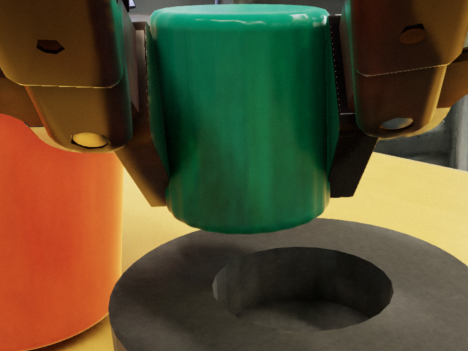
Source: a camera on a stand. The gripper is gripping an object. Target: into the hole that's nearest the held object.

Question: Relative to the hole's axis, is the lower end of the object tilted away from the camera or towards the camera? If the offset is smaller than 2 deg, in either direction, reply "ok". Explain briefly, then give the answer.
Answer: Lower end at [249, 204]
30 mm back along its center line: [242, 56]
If it were straight, that would be at [246, 55]
The difference has a component of 0.4 px towards the camera
At about 0.64 px/mm, that's 0.4 / 0.64 = 0.6 mm
Its top leans asin(0.6 / 30) = 1° that way, so its lower end points away from the camera
=> ok

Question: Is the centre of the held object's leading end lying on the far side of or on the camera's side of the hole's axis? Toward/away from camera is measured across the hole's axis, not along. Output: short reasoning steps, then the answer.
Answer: Lower end at [249, 204], hole at [302, 283]
Gap along the axis ≈ 13.0 mm
Pushed straight in, it lands at [250, 259]
Its miss has a component of 23.5 px away from the camera
Scale that way ≈ 2.06 px/mm
Offset = 23.5 / 2.06 = 11.4 mm
=> far side

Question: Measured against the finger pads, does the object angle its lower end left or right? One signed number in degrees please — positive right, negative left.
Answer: -2

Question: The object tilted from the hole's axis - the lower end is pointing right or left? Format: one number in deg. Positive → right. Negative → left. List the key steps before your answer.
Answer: Lower end at [249, 204]
30 mm back along its center line: [242, 56]
If it were straight, that would be at [246, 55]
The difference has a component of 3.2 px left
At about 5.26 px/mm, that's 3.2 / 5.26 = 0.6 mm
Its top leans asin(0.6 / 30) = 1° that way, so its lower end points right
=> +1

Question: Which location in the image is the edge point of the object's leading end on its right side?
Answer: [329, 203]

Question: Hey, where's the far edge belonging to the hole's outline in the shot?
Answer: [299, 246]

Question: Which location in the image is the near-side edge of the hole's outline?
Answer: [307, 331]

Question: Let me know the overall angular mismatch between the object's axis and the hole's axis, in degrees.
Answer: 2 deg
